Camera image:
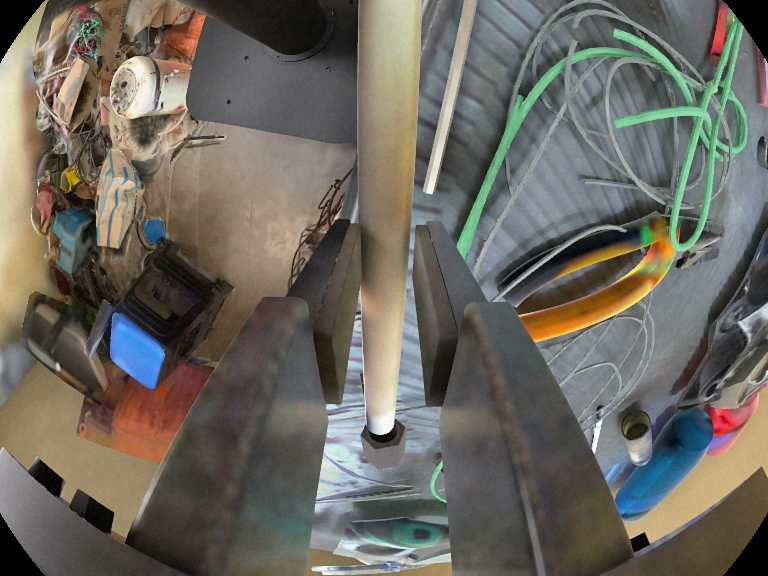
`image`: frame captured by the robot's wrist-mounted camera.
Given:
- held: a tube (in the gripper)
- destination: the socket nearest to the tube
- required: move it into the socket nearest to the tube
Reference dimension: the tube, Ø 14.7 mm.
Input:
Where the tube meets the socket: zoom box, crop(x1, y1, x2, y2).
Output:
crop(330, 350, 460, 480)
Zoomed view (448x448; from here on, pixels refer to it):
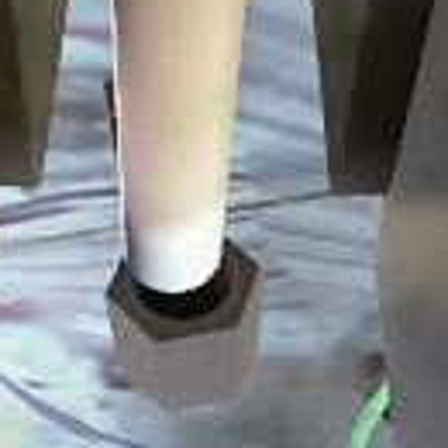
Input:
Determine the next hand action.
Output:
Tilt the tube's rear end 3° to the left and 6° further from the camera, pivoting on its leading end. Move the tube 1.2 mm to the right and 2.1 mm further from the camera. Then push it straight in.
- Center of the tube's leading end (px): [172, 252]
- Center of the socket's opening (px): [182, 279]
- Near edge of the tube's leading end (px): [176, 294]
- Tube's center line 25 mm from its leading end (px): [174, 164]
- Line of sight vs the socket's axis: 33°
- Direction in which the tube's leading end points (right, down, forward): [-0.02, 0.81, 0.59]
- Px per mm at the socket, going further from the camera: 5.0
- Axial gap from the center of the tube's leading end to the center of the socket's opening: 11.4 mm
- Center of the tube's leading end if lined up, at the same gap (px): [179, 240]
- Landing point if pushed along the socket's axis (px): [176, 290]
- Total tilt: 7°
